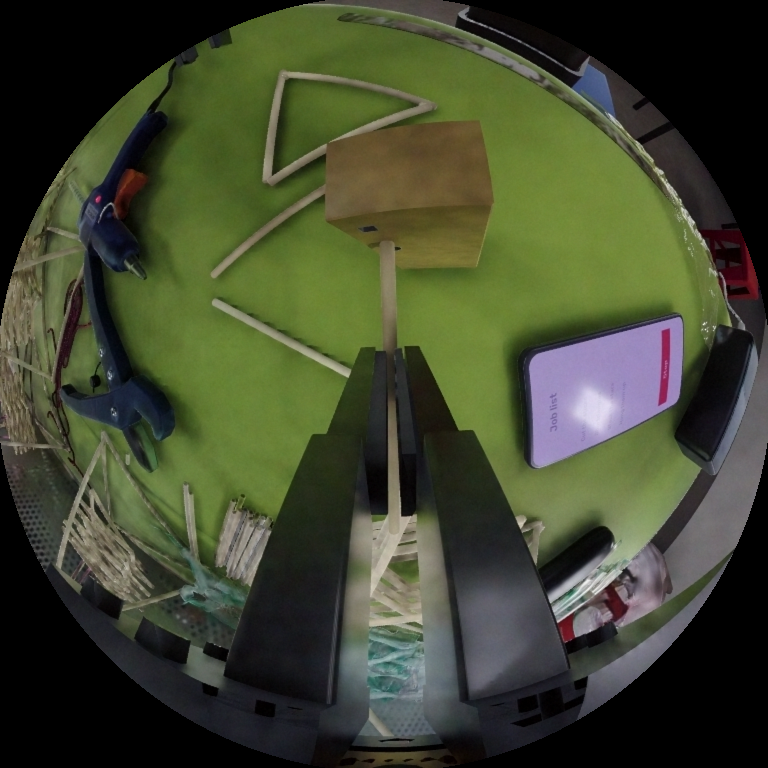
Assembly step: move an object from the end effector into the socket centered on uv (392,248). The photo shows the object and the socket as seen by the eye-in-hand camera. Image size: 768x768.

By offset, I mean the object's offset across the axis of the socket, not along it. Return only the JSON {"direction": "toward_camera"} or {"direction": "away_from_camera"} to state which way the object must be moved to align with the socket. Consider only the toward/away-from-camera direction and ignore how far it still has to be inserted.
{"direction": "away_from_camera"}

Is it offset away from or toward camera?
Toward

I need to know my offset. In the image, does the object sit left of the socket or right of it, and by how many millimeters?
Left of it, 1.6 mm

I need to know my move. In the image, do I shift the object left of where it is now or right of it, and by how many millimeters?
Right of it, 1.6 mm

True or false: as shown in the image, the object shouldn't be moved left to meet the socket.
True
